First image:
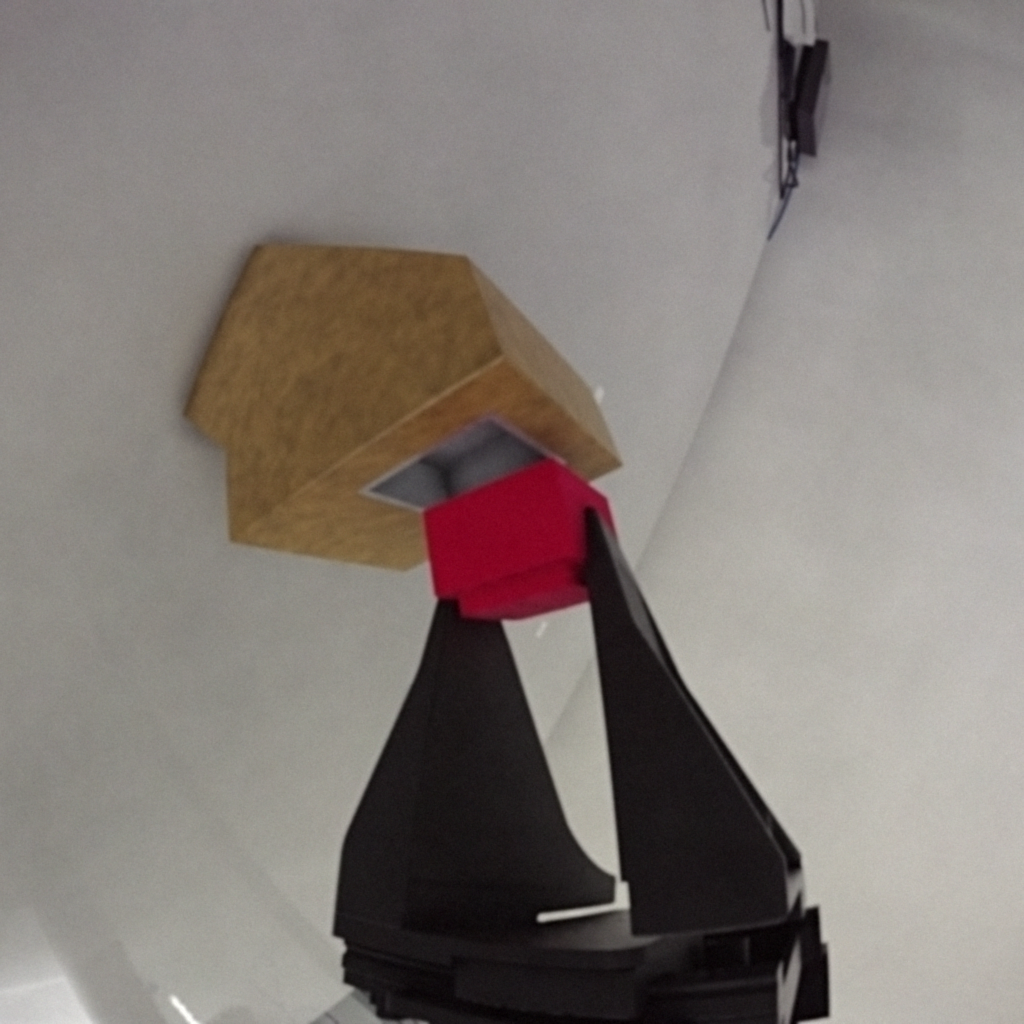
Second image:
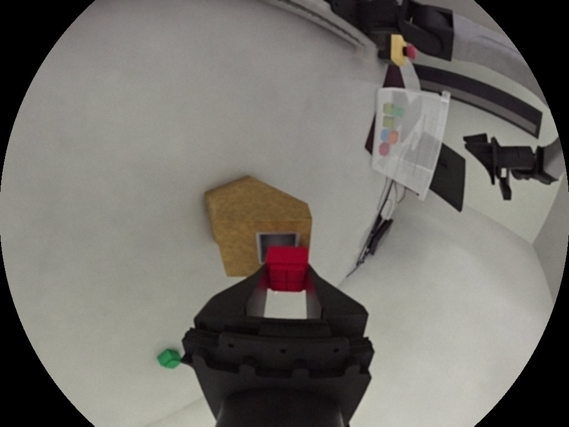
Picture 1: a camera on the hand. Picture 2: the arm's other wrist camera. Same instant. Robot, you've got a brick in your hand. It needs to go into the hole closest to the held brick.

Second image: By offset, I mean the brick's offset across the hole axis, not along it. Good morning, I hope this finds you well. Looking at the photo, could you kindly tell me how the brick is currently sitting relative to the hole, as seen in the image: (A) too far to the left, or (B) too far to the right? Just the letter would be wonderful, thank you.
B
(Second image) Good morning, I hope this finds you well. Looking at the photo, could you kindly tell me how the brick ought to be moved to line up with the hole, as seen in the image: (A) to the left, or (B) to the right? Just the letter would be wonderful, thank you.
A
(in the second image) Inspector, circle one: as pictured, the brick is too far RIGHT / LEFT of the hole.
Right
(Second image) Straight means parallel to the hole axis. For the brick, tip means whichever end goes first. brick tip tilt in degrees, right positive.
5
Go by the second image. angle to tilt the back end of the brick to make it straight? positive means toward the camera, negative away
-2°
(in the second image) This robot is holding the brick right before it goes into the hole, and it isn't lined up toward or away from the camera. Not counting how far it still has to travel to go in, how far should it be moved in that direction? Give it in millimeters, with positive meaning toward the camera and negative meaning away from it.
+6.1 mm
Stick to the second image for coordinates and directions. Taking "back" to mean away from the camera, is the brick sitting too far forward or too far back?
too far back
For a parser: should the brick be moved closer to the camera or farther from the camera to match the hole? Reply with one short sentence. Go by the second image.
It should be moved closer to the camera.
